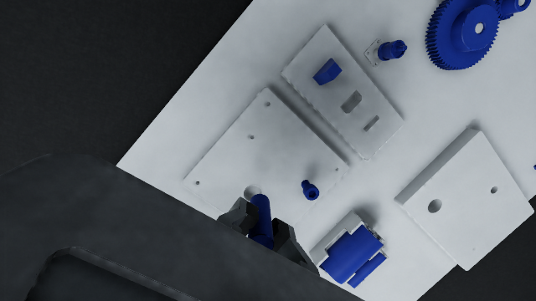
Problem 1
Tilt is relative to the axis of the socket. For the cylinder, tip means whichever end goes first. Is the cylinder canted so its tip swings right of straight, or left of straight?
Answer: Right

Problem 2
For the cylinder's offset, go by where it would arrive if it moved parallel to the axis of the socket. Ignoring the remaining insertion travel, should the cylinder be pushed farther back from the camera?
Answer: Yes.

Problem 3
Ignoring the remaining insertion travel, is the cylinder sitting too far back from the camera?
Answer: No.

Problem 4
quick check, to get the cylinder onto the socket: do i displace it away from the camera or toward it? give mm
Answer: away from the camera, 4 mm

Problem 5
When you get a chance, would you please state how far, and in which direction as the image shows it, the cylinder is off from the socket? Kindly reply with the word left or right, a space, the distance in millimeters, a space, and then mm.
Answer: right 4 mm

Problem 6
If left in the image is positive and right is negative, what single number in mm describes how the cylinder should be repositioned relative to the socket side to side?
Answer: +4 mm
